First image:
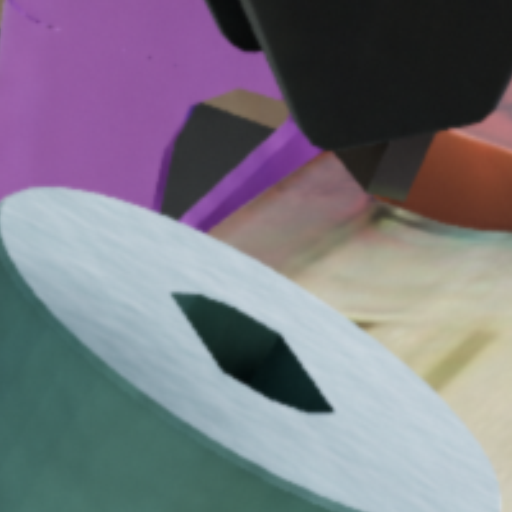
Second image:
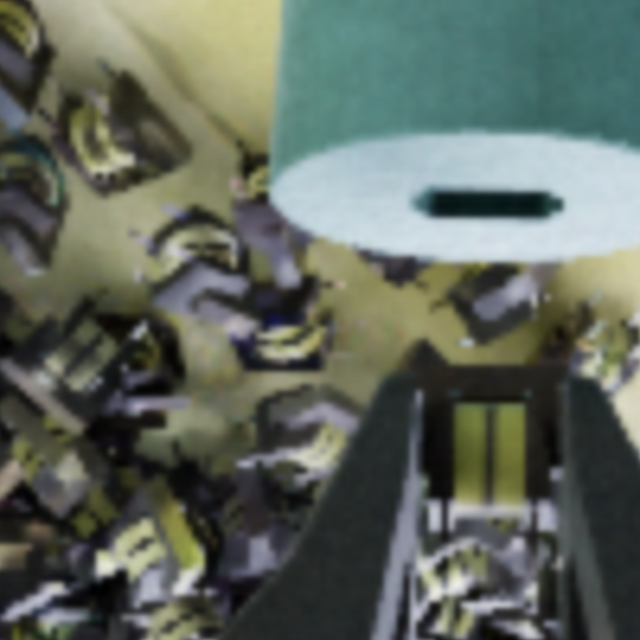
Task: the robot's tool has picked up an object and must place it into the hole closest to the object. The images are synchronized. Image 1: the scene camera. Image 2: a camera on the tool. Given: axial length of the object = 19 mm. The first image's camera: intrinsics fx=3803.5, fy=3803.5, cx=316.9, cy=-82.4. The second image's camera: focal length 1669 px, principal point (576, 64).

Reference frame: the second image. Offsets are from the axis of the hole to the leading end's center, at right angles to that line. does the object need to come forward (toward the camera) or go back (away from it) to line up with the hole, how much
back, 1.9 mm

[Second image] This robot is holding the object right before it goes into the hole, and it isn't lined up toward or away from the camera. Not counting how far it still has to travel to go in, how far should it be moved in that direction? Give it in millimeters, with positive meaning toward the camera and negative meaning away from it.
-1.9 mm

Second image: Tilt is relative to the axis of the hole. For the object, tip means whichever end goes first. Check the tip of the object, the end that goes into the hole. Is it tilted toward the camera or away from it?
Away from it

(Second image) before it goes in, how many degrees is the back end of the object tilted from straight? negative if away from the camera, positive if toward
+8°
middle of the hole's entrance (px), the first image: (252, 352)
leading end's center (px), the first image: (346, 149)
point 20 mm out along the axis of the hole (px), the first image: (386, 135)
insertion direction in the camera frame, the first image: [-0.51, 0.84, 0.20]
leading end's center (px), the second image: (491, 370)
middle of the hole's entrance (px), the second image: (487, 205)
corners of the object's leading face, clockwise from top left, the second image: (413, 363), (568, 364), (566, 376), (414, 375)
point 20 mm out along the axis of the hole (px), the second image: (482, 398)
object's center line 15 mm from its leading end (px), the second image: (488, 523)
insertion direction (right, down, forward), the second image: [0.00, -0.93, 0.37]
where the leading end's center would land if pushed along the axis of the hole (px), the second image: (494, 199)
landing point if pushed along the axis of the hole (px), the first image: (229, 340)
